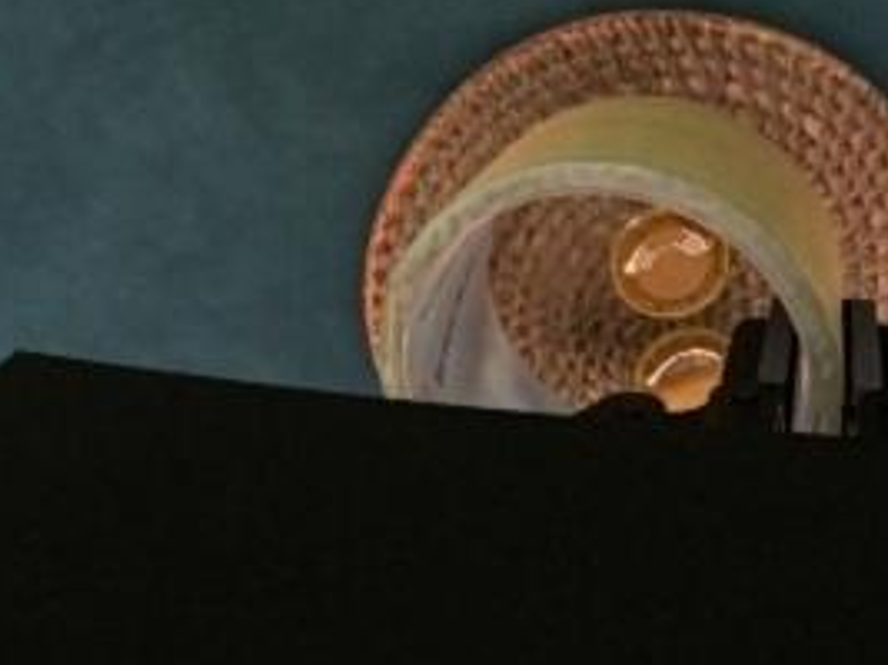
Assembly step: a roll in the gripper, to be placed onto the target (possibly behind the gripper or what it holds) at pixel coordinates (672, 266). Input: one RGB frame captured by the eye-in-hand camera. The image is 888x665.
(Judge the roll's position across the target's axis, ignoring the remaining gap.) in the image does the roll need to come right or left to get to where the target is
right

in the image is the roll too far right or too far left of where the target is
too far left

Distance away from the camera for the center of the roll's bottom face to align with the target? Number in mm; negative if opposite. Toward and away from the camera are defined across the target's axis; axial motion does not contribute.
+5.6

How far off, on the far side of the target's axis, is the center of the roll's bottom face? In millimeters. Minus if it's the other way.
-5.6

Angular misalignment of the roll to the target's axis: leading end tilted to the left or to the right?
Right

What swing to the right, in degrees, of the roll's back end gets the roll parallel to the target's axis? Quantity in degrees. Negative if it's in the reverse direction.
+16
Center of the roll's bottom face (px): x=647, y=284
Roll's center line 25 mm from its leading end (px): x=628, y=330
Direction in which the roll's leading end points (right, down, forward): [0.16, -0.35, 0.92]
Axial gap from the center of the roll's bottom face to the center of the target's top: 20.1 mm
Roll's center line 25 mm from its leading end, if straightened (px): x=661, y=326
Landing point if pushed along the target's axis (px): x=638, y=256
